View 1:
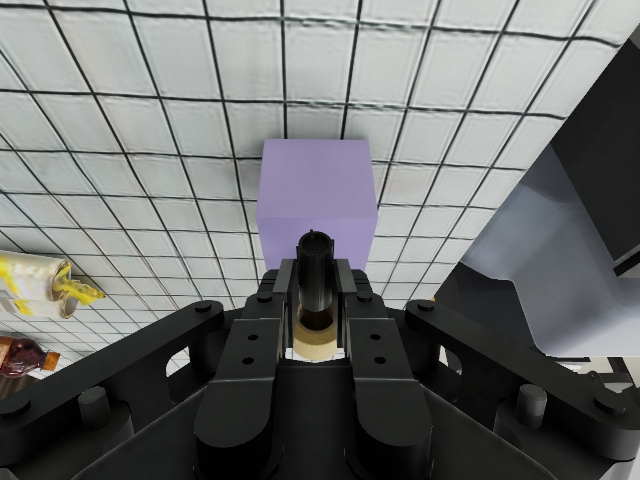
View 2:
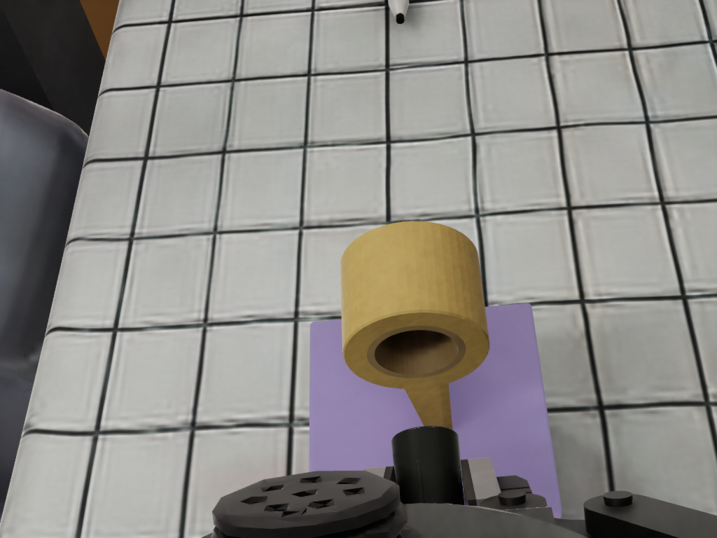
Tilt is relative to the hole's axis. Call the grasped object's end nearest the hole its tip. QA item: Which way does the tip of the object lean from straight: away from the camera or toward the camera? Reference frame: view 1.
The tip leans 5° toward the camera.
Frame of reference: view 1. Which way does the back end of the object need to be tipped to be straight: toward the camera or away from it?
The back end needs to be tipped toward the camera.
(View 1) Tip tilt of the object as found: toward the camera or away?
As found, the tip is tilted 5° toward the camera.
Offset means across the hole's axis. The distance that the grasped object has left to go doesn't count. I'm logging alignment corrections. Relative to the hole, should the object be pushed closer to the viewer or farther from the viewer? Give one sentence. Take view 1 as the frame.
It should be pushed farther from the viewer.
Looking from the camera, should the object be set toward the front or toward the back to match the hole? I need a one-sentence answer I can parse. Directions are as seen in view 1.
It should be set toward the back.
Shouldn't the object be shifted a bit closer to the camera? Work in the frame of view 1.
No
